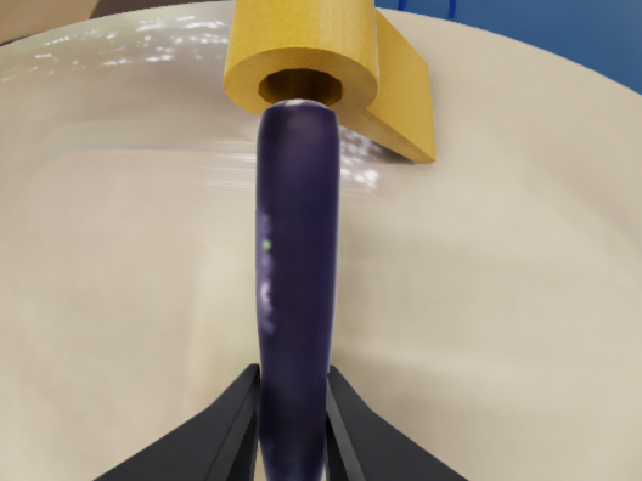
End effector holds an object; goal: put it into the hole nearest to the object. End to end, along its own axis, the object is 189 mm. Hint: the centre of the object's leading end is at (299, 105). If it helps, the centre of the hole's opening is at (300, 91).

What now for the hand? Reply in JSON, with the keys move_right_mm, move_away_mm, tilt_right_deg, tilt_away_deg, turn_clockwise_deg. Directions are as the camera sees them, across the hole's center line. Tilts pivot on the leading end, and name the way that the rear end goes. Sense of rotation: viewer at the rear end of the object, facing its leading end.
{"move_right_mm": 0.1, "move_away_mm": 3.9, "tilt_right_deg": -1, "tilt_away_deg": -13, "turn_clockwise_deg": 0}
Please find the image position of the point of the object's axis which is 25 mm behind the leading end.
(296, 197)
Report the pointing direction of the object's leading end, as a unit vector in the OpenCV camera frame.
[0.03, -0.98, -0.21]
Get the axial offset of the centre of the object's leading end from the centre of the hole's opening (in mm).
7
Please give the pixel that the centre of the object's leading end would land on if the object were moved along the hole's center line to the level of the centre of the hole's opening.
(300, 84)
